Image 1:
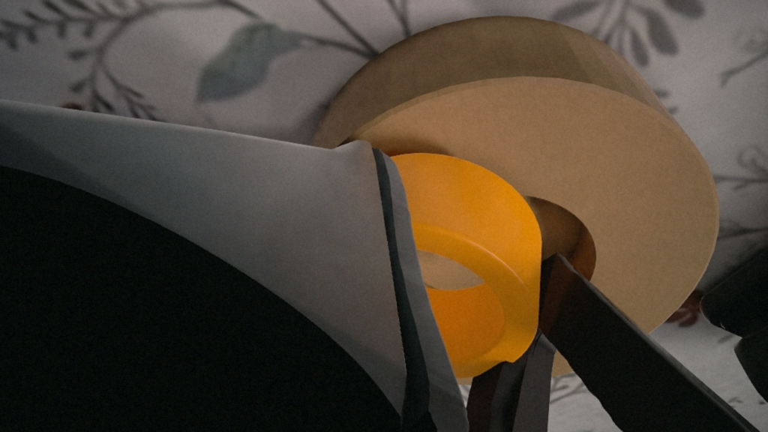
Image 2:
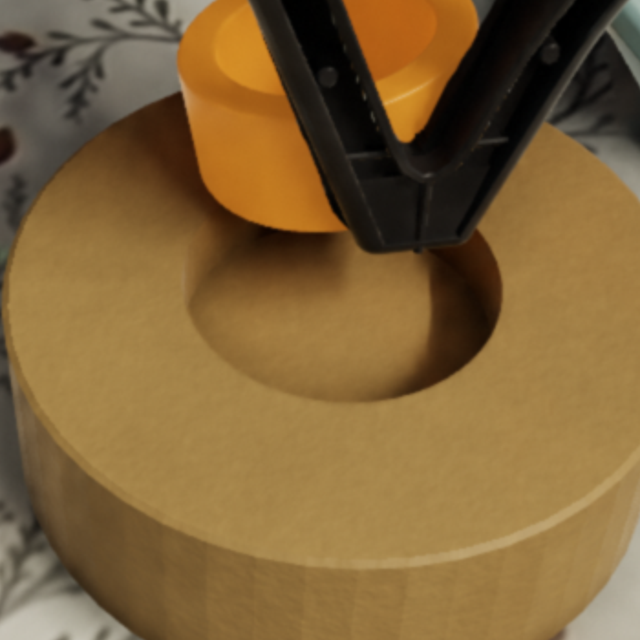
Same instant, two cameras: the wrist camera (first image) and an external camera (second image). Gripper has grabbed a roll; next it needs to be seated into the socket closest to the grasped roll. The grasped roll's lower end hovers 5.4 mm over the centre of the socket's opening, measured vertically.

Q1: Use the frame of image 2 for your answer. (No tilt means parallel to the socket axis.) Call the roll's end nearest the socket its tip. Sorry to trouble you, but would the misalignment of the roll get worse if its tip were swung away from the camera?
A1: No

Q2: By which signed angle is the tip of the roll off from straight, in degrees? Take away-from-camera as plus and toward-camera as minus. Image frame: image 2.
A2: -6°

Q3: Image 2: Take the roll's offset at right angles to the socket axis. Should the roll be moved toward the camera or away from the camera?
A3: toward the camera

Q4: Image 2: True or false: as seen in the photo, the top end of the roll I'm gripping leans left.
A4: True

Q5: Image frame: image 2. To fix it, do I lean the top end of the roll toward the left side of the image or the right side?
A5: Right side
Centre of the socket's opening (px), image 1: (495, 271)
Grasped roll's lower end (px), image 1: (434, 237)
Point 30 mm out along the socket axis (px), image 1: (517, 401)
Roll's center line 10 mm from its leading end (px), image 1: (423, 277)
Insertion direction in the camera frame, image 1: [0.03, -0.64, 0.77]
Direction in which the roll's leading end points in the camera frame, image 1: [0.25, -0.65, 0.72]
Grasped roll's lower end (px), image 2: (341, 144)
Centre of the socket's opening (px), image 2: (341, 278)
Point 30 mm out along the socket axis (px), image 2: (355, 98)
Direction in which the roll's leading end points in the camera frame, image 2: [0.19, 0.77, 0.60]
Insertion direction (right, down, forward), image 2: [0.02, 0.70, 0.71]
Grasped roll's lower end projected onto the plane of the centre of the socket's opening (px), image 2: (339, 174)
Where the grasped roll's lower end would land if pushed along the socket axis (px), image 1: (432, 219)

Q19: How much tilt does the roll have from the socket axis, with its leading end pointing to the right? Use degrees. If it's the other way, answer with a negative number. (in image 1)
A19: +12

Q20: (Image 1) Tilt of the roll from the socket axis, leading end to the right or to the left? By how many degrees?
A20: Right, 12 degrees
